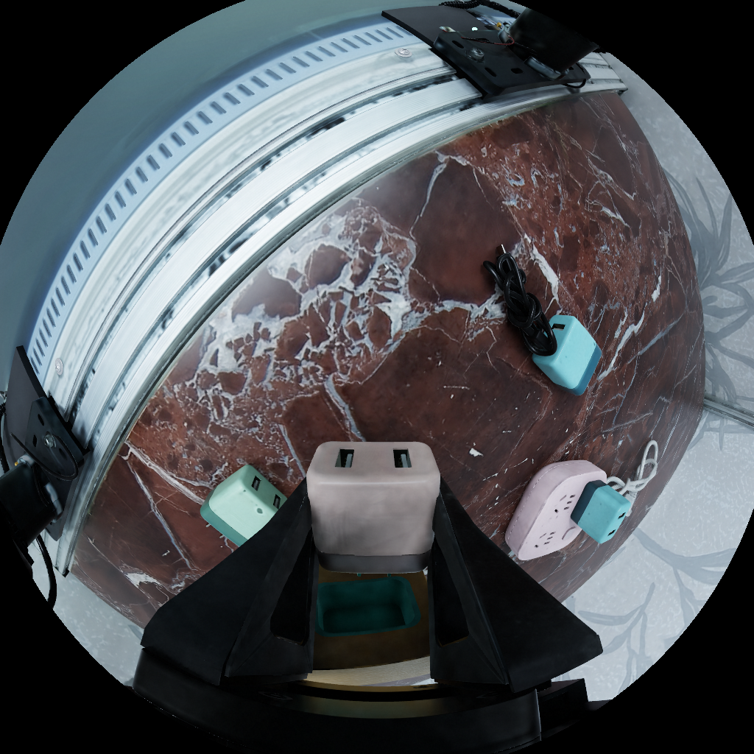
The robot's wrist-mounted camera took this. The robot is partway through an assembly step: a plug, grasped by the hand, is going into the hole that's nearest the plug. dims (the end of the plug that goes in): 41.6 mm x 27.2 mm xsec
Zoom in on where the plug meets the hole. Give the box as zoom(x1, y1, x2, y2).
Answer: zoom(180, 380, 490, 690)
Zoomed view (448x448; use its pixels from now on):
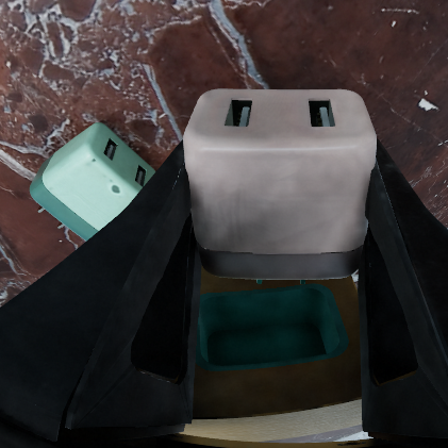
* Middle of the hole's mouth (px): (266, 326)
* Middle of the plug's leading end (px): (281, 278)
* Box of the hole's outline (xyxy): [198, 285, 343, 366]
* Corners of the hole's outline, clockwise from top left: (198, 296), (322, 285), (343, 350), (201, 366)
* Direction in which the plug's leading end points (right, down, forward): [0.00, 0.97, 0.23]
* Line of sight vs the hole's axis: 29.2°
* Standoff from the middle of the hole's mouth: 19 mm
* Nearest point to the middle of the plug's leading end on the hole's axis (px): (266, 297)
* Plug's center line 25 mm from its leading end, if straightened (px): (283, 225)
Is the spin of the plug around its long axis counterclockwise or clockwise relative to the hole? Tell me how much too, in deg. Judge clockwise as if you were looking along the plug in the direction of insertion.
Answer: 10.1° clockwise
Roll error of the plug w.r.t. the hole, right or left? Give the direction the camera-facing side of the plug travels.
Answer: Left
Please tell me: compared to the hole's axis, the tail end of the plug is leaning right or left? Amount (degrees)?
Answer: 1.4° left
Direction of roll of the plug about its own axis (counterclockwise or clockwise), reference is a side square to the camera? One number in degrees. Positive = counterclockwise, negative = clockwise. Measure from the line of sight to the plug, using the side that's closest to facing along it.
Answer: -0.9
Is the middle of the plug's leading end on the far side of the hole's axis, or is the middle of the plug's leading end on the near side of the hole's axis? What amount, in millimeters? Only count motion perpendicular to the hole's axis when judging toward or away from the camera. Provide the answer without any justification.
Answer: 7 mm to the far side
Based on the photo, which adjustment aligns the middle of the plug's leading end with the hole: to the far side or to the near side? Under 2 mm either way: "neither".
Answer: Near side
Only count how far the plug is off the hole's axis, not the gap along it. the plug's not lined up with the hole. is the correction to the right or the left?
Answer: to the left
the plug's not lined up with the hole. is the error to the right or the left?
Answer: to the right
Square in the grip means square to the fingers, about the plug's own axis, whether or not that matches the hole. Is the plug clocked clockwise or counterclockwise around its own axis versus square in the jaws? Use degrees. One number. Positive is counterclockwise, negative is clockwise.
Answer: 0.5
